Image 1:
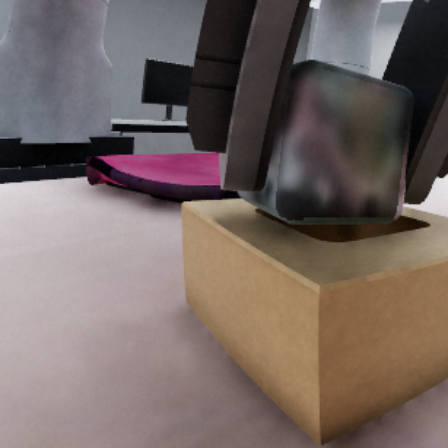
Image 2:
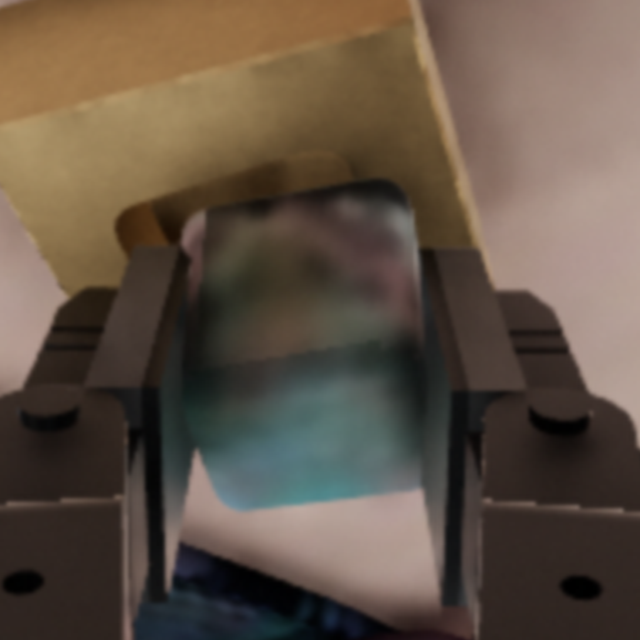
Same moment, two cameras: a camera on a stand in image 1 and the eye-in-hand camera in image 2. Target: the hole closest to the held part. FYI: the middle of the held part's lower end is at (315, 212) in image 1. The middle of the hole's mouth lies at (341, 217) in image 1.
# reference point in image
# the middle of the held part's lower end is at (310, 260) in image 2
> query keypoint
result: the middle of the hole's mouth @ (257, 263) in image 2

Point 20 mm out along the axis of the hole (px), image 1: (349, 114)
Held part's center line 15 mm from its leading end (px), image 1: (325, 132)
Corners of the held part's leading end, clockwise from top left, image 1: (232, 198), (334, 203), (409, 227), (284, 228)
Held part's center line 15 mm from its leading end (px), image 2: (309, 362)
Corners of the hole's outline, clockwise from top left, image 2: (97, 204), (340, 142), (403, 317), (186, 367)
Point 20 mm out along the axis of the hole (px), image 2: (263, 398)
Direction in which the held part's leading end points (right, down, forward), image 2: [0.01, -0.71, 0.71]
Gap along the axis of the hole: 0.12 cm
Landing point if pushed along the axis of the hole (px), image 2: (309, 252)
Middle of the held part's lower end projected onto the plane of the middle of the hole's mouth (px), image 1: (314, 219)
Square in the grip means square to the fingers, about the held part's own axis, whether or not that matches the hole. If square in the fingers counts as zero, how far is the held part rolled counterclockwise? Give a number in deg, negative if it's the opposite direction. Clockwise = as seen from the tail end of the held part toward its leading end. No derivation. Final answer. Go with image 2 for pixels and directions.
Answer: 10.7
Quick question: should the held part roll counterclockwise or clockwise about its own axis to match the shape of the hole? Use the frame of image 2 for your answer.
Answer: Counterclockwise
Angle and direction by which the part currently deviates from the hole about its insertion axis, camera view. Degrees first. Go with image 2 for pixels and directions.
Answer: 5.3° clockwise
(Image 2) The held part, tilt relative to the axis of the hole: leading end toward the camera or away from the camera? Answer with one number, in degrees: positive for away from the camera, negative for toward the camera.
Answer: -1.3
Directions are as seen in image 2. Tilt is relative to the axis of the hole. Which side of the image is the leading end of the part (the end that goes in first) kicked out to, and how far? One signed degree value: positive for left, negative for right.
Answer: -3.8°
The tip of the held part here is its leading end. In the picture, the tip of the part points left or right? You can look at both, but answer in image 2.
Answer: right
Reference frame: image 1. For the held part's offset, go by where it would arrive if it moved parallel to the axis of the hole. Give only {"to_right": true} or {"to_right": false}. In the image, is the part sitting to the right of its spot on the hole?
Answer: {"to_right": false}
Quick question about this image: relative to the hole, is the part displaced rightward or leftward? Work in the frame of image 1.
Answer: It's displaced leftward.
